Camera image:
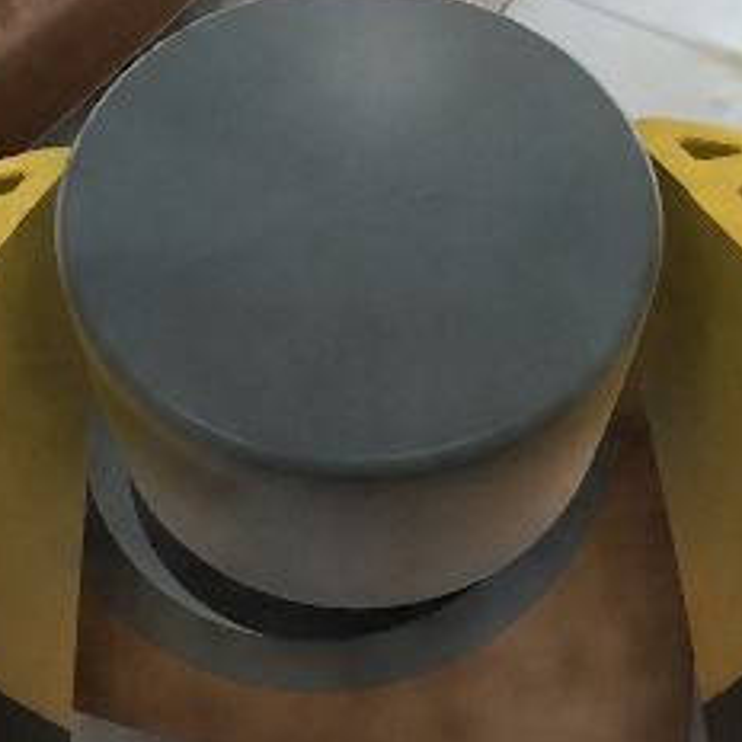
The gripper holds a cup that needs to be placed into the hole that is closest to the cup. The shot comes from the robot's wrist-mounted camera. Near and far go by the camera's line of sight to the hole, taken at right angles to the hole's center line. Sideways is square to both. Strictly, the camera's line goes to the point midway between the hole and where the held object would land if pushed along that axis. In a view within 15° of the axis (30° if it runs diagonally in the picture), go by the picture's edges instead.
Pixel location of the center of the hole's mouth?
(312, 409)
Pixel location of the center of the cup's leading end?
(357, 374)
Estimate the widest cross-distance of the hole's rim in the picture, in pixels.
479 px
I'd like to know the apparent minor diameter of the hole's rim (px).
426 px
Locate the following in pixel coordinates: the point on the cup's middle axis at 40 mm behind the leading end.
(359, 202)
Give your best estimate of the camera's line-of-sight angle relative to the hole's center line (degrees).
20 degrees
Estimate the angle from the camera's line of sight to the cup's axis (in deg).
22 degrees
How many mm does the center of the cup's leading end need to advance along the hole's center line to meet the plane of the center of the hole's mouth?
5 mm
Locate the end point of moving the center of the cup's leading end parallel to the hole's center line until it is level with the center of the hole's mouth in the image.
(362, 386)
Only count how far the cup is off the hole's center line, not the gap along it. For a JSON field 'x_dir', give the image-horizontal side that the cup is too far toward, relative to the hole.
right
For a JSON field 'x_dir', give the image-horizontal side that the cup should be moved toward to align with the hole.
left
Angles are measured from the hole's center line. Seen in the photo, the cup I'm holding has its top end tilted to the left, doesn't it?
No
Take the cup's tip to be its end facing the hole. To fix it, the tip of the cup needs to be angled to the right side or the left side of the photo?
It needs to be angled to the right side.
